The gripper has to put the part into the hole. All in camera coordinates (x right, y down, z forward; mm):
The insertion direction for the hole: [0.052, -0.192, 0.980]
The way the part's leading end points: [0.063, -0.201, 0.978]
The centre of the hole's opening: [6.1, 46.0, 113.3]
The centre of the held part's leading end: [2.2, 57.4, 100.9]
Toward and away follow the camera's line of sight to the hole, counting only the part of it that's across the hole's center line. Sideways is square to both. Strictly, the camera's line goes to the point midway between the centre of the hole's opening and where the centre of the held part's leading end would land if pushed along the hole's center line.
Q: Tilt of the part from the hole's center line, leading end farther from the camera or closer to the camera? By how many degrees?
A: 0°
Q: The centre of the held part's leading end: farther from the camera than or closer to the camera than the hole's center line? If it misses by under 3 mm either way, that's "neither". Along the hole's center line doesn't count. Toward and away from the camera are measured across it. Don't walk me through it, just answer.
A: farther
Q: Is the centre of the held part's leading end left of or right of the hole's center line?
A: left
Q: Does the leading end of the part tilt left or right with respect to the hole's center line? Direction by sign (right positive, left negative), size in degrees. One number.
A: 1
